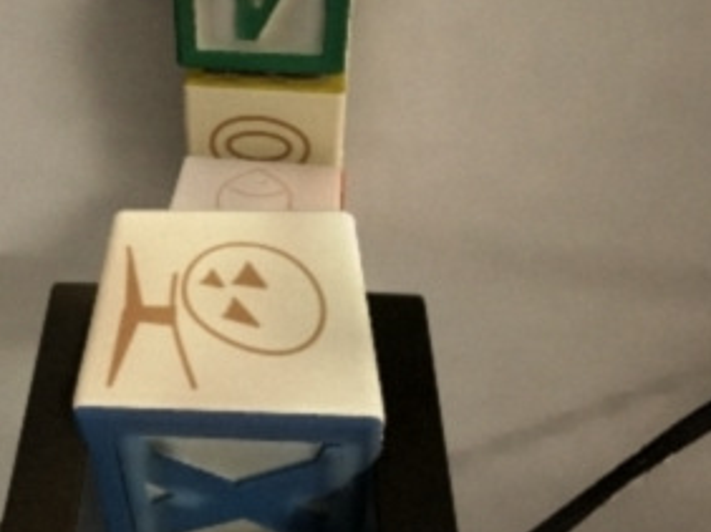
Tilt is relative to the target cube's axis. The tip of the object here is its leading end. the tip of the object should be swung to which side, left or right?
right

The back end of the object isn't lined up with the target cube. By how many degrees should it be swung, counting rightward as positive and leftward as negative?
-6.1°

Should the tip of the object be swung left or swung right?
It should be swung right.

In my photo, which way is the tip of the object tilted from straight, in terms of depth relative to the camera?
Away from the camera

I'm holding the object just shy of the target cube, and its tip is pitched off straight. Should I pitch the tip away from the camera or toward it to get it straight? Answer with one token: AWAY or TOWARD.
TOWARD

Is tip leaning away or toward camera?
away

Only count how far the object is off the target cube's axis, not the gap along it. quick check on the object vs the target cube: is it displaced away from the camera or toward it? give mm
toward the camera, 5 mm

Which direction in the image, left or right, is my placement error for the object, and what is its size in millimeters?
Right, 1 mm

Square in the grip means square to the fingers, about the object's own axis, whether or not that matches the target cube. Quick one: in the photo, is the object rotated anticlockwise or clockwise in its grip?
It's rotated anticlockwise in its grip.
